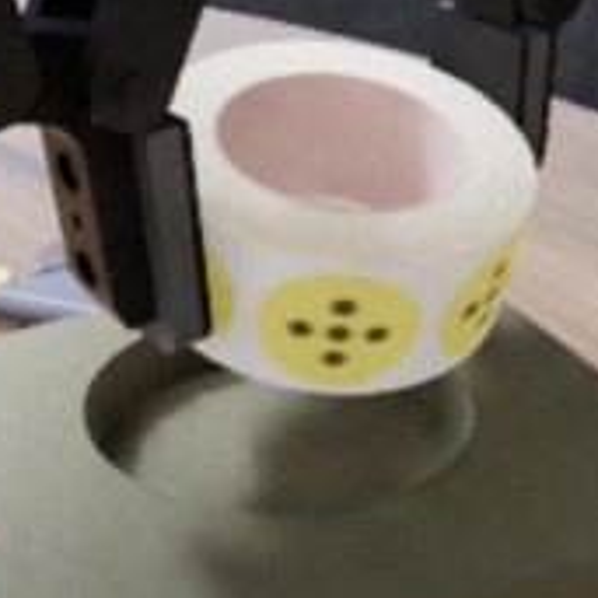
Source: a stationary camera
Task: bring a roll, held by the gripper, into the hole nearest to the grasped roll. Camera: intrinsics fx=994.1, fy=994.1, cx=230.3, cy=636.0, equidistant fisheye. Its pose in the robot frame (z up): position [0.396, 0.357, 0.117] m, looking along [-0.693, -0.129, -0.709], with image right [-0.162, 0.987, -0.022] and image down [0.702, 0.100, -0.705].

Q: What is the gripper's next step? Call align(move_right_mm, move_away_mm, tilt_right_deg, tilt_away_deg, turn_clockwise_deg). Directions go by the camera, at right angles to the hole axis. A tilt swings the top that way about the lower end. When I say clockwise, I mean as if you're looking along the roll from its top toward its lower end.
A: align(-7.1, -16.3, -5, 18, 0)

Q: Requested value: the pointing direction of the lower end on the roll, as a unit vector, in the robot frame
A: [-0.29, -0.12, -0.95]

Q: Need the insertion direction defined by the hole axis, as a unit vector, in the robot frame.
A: [0.00, 0.00, -1.00]

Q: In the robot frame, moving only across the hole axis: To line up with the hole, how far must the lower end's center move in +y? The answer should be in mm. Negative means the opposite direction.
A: -5.5
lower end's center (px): (321, 261)
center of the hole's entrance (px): (278, 394)
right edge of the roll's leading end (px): (496, 282)
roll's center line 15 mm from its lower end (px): (332, 195)
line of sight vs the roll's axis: 49.2°

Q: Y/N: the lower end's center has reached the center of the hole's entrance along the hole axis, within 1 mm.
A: no
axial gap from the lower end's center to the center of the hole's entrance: 18.0 mm
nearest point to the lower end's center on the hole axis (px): (278, 300)
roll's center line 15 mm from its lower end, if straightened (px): (323, 182)
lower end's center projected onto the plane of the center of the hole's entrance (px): (319, 349)
